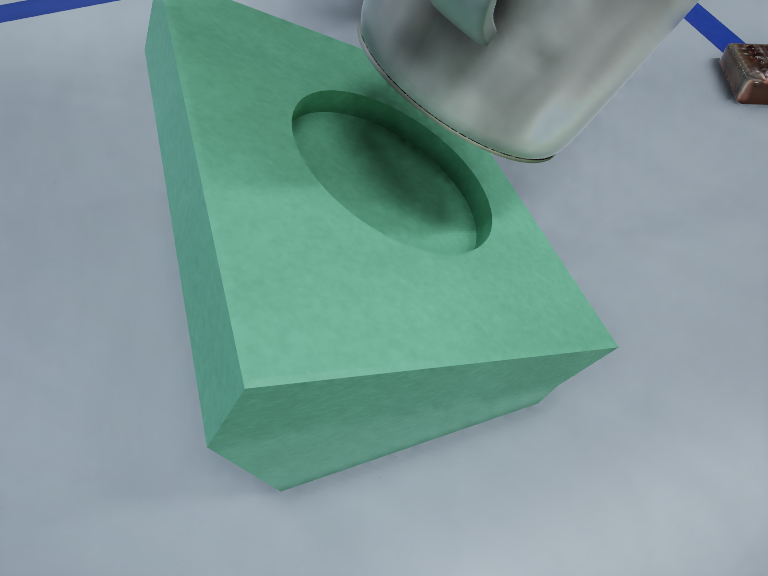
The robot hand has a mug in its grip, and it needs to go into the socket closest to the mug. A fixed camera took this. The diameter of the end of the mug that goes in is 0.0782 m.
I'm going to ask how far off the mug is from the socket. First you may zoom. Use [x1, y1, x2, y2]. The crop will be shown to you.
[220, 0, 630, 410]
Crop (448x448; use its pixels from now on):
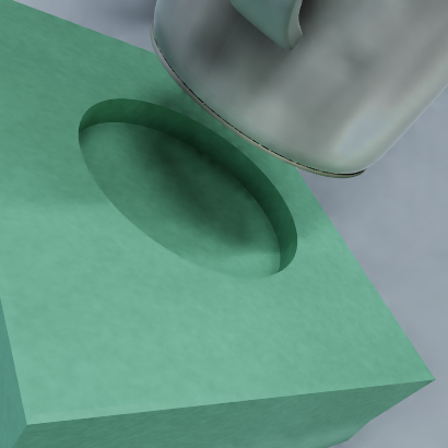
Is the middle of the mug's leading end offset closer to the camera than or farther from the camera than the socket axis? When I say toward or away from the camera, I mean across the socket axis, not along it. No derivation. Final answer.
farther
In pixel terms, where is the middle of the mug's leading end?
(264, 93)
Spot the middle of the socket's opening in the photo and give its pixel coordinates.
(197, 181)
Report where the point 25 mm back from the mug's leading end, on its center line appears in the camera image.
(317, 10)
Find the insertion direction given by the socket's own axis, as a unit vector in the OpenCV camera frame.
[-0.48, 0.59, 0.65]
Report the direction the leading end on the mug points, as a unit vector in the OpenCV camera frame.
[-0.45, 0.60, 0.66]
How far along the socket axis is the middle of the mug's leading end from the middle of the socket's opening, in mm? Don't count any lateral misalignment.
33.7 mm
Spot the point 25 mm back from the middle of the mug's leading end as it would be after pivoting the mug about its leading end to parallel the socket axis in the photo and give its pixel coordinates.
(320, 12)
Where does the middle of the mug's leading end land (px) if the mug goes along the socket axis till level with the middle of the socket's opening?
(206, 179)
